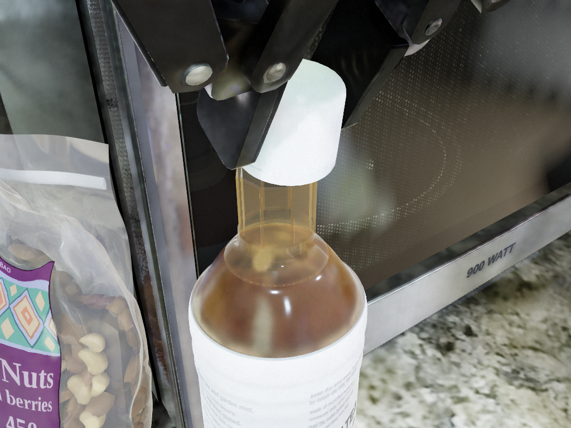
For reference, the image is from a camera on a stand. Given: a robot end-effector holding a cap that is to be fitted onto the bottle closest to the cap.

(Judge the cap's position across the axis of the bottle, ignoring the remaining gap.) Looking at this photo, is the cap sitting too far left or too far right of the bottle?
It's sitting too far right.

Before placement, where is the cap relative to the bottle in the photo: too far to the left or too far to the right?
It's too far to the right.

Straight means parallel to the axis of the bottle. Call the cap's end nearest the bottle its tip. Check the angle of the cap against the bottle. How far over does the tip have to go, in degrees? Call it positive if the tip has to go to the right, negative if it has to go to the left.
+4°

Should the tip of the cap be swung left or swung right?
It should be swung right.

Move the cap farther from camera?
No

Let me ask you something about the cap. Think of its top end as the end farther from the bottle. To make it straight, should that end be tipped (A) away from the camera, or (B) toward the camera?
A

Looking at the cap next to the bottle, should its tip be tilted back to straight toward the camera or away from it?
Its tip should be tilted back toward the camera.

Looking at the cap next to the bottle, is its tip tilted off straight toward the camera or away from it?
Its tip is tilted off away from the camera.
